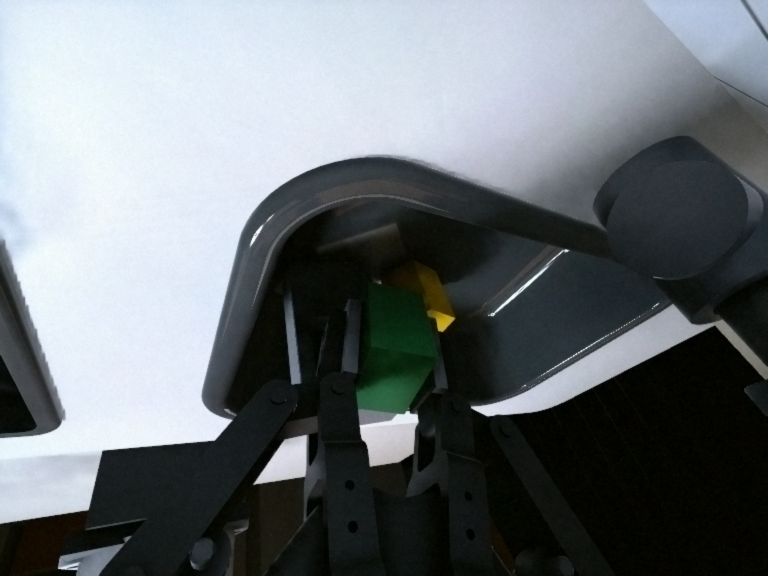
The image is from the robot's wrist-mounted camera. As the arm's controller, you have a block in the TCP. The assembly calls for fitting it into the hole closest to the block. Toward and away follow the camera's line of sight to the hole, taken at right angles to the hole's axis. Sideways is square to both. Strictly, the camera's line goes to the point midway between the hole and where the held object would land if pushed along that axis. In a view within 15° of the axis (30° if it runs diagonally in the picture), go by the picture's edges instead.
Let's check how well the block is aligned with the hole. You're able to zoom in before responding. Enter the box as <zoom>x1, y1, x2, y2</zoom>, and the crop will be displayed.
<zoom>250, 290, 510, 550</zoom>
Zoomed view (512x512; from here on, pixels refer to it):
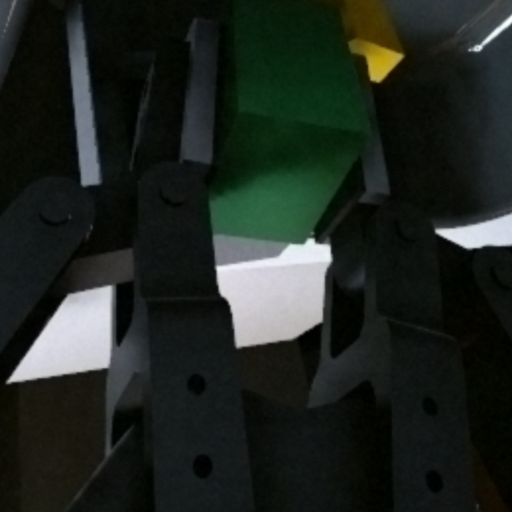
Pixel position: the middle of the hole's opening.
(182, 119)
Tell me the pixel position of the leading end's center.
(241, 165)
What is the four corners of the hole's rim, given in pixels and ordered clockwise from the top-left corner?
(115, 52), (219, 50), (254, 191), (136, 204)
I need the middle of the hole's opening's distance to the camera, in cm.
17.5 cm
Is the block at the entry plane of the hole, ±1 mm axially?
No
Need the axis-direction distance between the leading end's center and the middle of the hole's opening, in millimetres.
8
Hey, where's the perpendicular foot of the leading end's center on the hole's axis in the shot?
(190, 102)
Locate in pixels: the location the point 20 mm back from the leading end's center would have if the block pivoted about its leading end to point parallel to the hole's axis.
(269, 123)
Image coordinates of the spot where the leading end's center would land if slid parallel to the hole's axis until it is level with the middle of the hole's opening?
(231, 180)
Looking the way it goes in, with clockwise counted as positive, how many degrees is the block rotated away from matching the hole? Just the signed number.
+14
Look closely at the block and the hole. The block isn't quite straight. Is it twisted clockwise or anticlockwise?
clockwise
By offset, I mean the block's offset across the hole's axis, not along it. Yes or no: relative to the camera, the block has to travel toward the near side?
No
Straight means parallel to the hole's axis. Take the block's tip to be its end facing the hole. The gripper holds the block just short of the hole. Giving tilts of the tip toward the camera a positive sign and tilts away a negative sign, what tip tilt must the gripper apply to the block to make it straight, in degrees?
-11°
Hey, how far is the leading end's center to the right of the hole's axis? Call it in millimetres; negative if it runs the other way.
18
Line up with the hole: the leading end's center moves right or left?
Left
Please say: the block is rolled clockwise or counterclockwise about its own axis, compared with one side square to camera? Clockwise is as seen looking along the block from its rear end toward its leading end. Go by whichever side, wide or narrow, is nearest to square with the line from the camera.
Counterclockwise
